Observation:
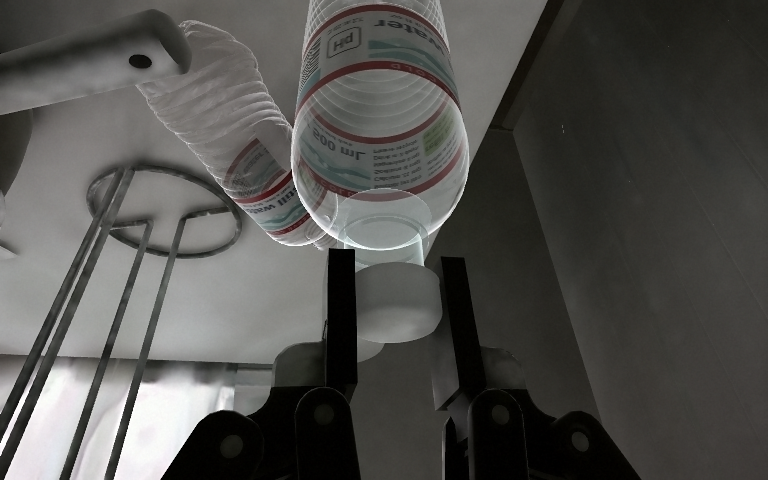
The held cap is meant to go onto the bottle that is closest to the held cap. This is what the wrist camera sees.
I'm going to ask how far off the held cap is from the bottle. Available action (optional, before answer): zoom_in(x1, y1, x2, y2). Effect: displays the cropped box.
zoom_in(290, 160, 500, 370)
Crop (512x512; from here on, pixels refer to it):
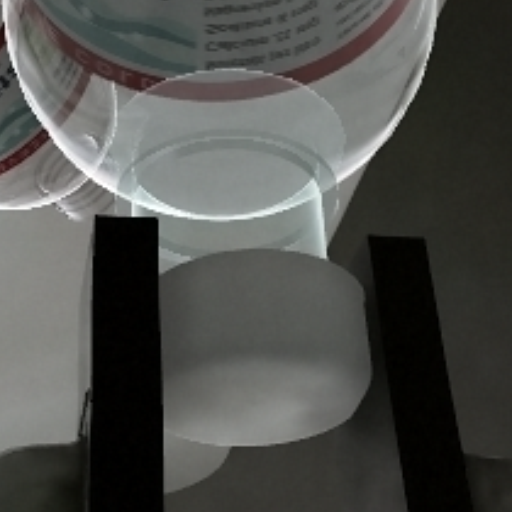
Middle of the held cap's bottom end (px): (249,313)
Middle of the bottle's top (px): (227,208)
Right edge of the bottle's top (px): (339,203)
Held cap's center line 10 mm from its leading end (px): (255,390)
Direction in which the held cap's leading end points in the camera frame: [-0.05, -0.80, 0.59]
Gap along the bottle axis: 15.2 mm
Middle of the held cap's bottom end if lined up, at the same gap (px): (231,312)
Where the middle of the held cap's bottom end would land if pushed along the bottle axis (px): (244,209)
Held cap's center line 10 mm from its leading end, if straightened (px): (254,390)
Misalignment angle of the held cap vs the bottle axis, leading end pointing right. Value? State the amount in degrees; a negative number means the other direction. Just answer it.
-0.6
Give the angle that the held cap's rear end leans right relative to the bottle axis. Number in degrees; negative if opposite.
+0.6
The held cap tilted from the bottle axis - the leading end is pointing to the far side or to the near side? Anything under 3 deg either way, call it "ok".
ok
